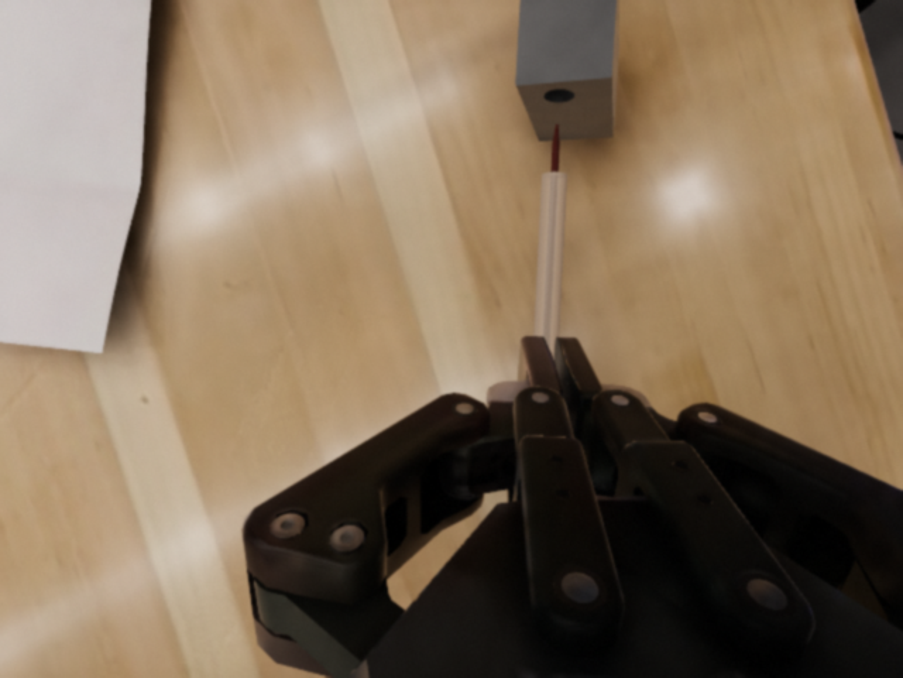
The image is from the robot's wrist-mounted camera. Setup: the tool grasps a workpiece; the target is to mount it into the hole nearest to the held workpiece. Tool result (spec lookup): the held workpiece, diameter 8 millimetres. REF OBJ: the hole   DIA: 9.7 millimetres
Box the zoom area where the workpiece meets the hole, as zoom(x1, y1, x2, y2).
zoom(490, 50, 650, 210)
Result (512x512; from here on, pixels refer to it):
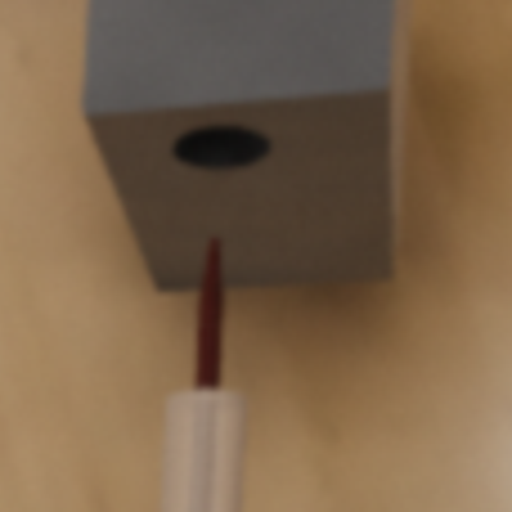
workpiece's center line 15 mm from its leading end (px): (206, 390)
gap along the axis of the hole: 9.7 mm
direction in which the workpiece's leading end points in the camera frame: [0.05, -1.00, -0.02]

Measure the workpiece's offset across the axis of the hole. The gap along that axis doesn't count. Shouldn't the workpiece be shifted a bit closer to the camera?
No

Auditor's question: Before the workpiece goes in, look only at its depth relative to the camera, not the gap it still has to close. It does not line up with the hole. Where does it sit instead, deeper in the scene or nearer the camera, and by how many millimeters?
Nearer the camera, 1.6 mm
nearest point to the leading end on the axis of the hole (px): (215, 245)
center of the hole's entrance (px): (221, 148)
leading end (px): (214, 239)
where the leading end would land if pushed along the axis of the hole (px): (220, 141)
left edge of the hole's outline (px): (172, 149)
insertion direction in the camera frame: [0.06, -1.00, -0.02]
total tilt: 1 degree
